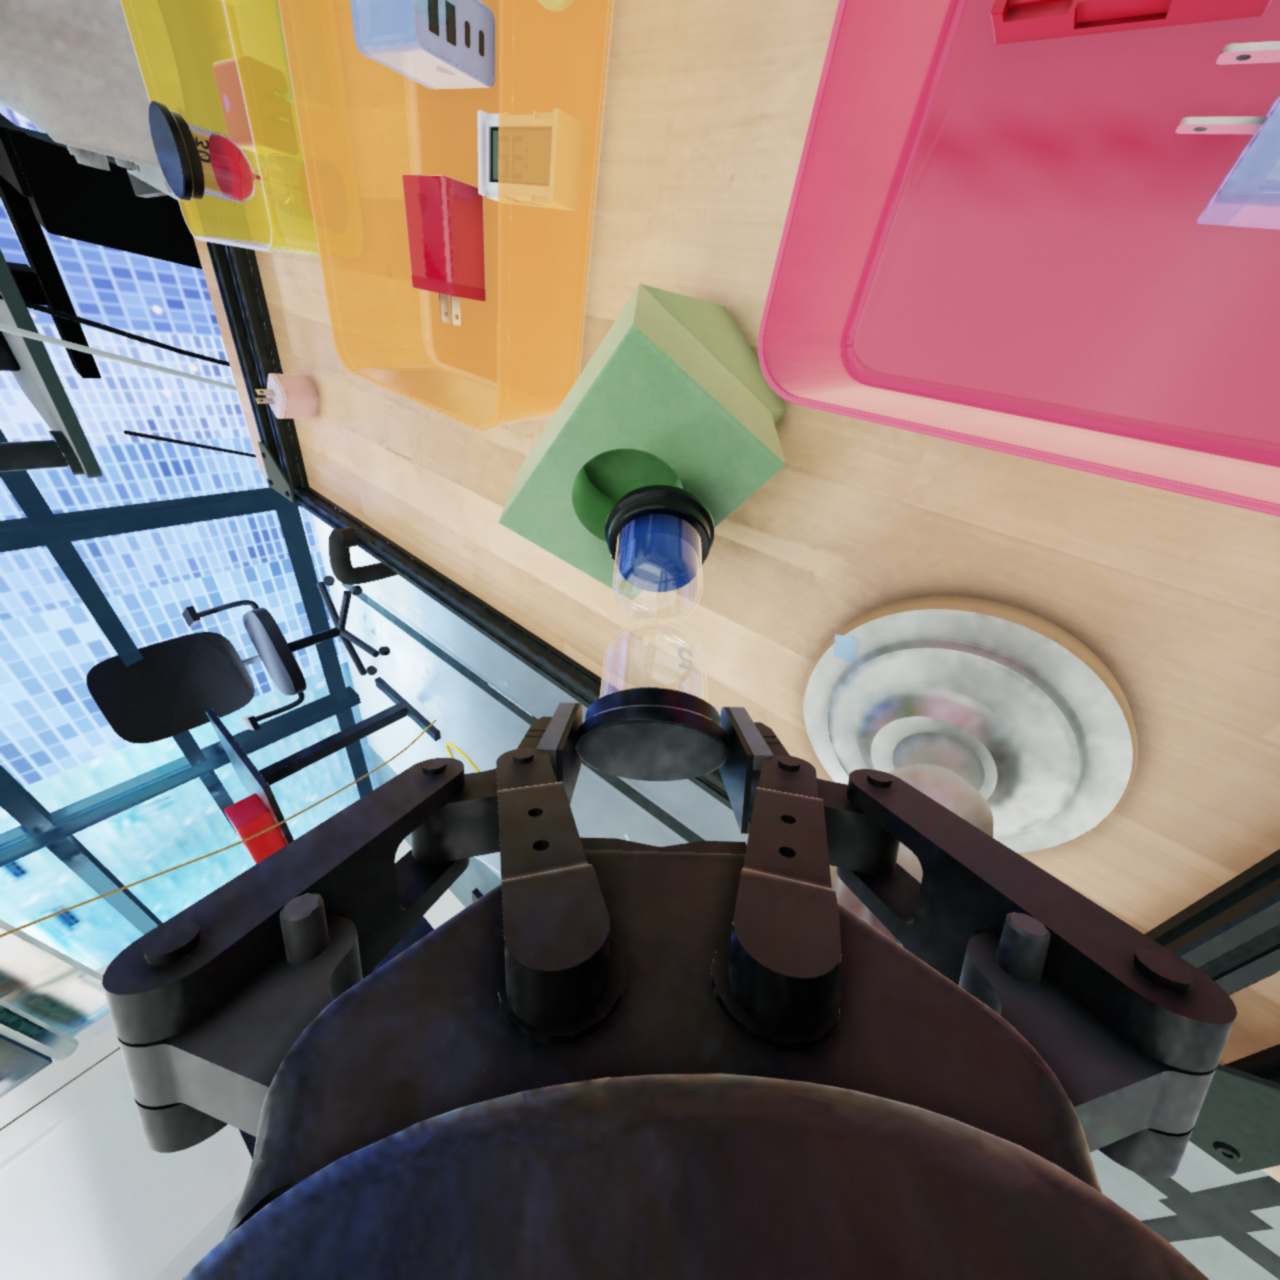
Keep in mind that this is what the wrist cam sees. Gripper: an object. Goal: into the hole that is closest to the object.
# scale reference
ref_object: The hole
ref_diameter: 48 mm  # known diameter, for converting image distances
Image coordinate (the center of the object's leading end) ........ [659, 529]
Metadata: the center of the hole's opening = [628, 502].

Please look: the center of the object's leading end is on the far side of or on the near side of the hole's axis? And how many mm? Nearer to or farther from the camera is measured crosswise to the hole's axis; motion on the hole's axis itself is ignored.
6.9 mm to the far side
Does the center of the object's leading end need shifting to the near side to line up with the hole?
Yes
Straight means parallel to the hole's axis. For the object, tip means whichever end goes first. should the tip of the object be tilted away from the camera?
yes
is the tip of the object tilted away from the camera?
no
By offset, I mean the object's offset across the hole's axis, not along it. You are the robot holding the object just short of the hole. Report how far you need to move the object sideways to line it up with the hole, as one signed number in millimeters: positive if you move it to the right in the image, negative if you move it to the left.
-14.2 mm
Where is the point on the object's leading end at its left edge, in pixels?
[605, 526]
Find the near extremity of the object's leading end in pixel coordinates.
[664, 483]
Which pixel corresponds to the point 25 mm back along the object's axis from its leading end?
[658, 571]
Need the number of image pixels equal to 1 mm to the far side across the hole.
2.0
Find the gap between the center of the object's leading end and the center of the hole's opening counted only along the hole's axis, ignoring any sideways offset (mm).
8.5
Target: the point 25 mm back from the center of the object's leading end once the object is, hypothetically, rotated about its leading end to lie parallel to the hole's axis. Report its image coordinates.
[658, 568]
